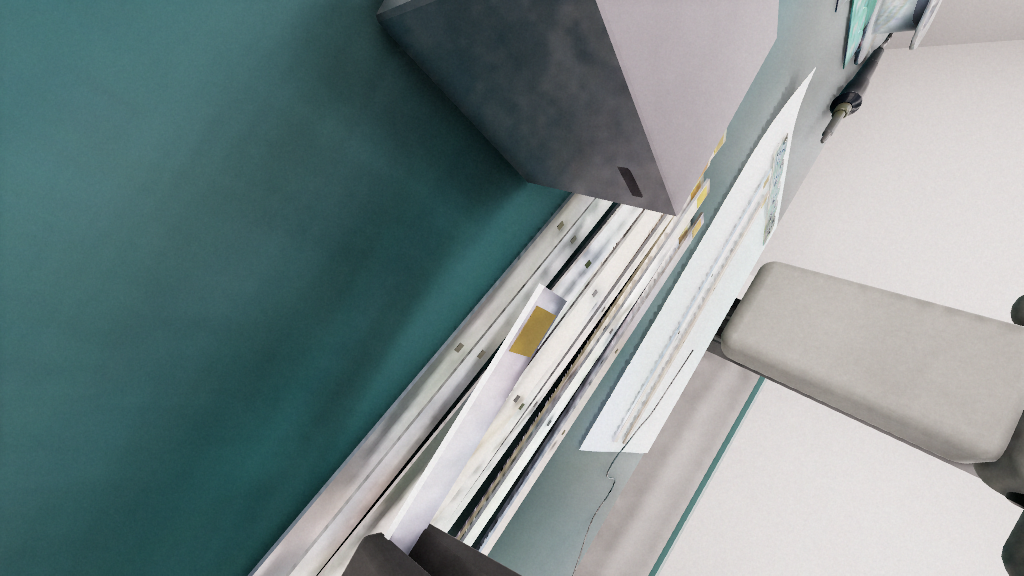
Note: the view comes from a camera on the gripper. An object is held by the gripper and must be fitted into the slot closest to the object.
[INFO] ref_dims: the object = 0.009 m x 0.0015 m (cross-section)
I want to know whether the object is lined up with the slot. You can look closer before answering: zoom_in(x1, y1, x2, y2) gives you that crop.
zoom_in(370, 80, 750, 460)
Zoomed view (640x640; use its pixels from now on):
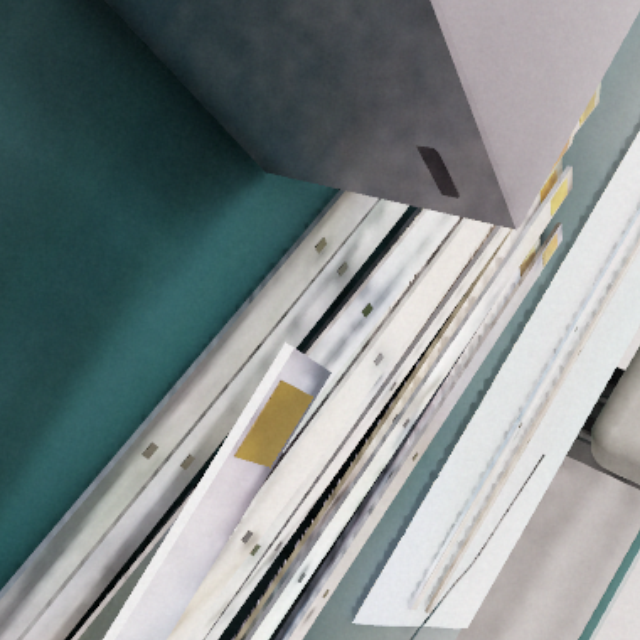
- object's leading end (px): (309, 358)
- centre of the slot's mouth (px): (439, 173)
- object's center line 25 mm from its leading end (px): (191, 549)
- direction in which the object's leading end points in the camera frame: [0.52, -0.85, -0.03]
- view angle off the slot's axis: 65.5°
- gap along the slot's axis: 25.4 mm
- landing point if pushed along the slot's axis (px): (422, 156)
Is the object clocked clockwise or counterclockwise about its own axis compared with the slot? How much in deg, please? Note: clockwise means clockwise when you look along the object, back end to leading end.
clockwise, 0.4°
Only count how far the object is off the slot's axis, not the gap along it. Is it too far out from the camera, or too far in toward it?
Too far in toward the camera, 2.0 mm.
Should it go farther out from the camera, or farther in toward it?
Farther out from the camera, 2.0 mm.
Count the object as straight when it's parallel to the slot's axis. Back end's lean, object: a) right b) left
b
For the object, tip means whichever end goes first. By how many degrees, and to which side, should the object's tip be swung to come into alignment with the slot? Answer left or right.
2.6 degrees, left
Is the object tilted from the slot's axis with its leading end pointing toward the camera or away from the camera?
toward
